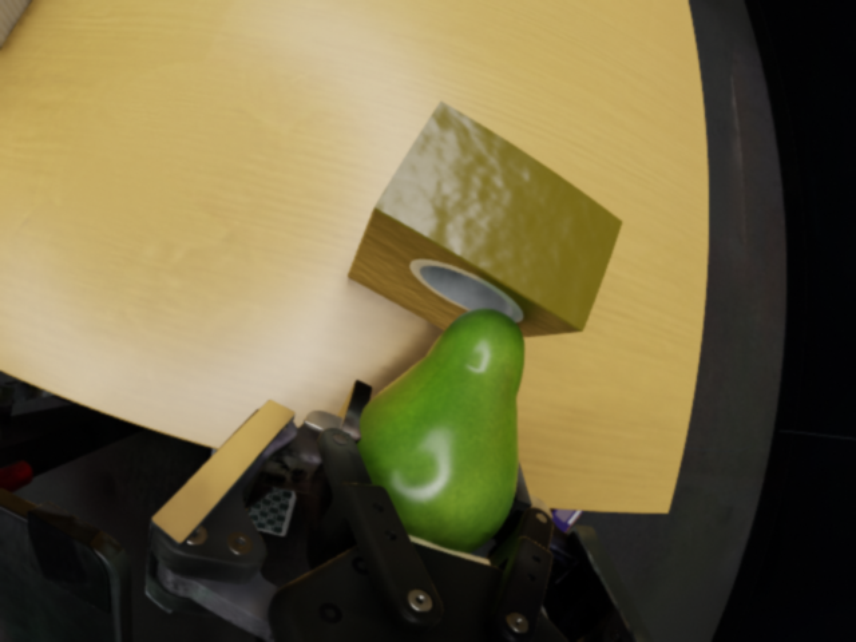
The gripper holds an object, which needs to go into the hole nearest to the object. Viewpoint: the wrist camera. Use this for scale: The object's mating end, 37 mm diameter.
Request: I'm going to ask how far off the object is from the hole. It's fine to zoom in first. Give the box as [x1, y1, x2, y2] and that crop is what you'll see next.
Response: [370, 220, 750, 600]
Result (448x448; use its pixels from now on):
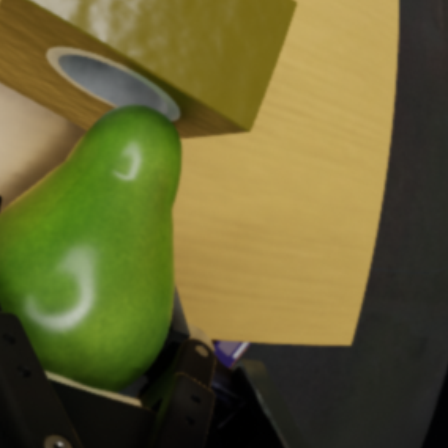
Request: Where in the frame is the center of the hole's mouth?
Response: [112, 86]
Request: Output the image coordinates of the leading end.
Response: [152, 111]
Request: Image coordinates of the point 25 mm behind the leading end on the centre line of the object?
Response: [120, 180]
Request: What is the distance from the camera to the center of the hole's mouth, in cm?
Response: 16.7 cm
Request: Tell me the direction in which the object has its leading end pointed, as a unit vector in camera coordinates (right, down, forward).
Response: [0.43, -0.88, 0.20]
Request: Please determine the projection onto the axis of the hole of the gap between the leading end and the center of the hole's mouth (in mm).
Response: 0.4
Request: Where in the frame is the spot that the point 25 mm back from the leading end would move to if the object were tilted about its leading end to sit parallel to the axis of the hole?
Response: [119, 179]
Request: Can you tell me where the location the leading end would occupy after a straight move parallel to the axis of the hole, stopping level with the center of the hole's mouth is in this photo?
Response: [152, 110]
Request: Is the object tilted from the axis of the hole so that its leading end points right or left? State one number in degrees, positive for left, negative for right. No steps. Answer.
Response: +1
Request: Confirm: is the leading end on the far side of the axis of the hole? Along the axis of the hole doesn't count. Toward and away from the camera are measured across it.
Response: yes
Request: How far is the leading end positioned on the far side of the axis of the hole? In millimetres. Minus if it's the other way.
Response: +5.0
